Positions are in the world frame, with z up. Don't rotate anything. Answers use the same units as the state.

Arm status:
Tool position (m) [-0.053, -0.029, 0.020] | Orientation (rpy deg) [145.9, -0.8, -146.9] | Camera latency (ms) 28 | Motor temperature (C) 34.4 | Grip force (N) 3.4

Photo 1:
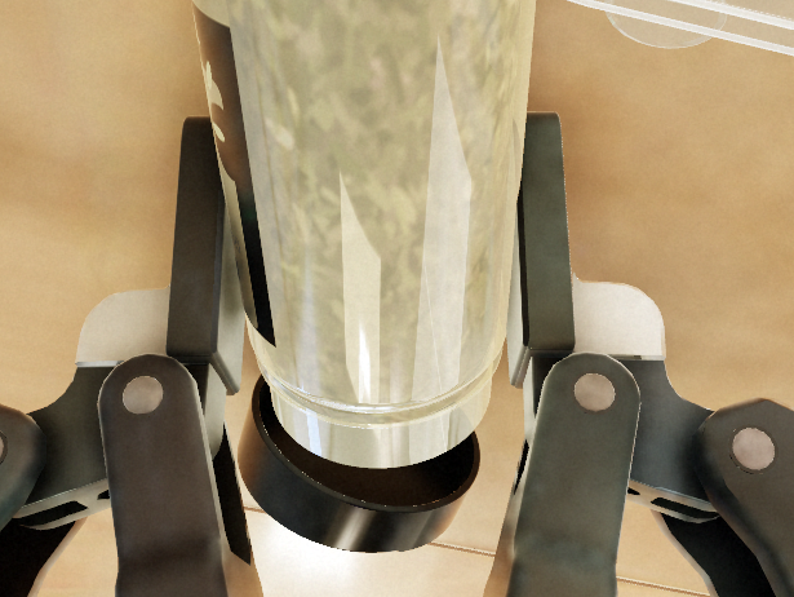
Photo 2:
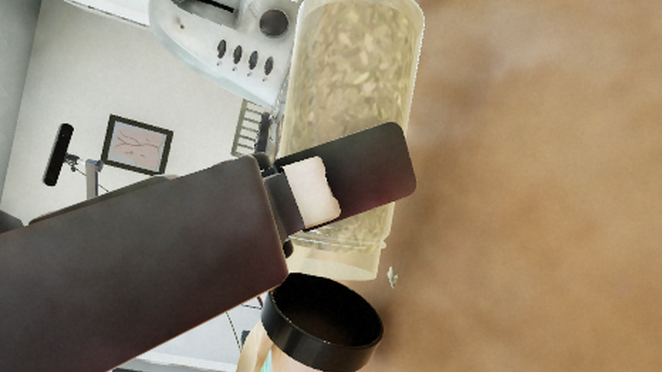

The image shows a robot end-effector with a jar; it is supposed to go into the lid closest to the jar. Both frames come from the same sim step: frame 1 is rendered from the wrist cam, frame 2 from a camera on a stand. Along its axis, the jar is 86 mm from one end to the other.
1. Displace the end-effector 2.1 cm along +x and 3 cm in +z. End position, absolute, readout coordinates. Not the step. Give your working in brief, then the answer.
Now at [-0.053, -0.029, 0.020]
Move by [0.021, 0.000, 0.030]
x: -0.053 + 0.021 = -0.032
y: -0.029 + 0.000 = -0.029
z: 0.020 + 0.030 = 0.050
Answer: [-0.032, -0.029, 0.050]
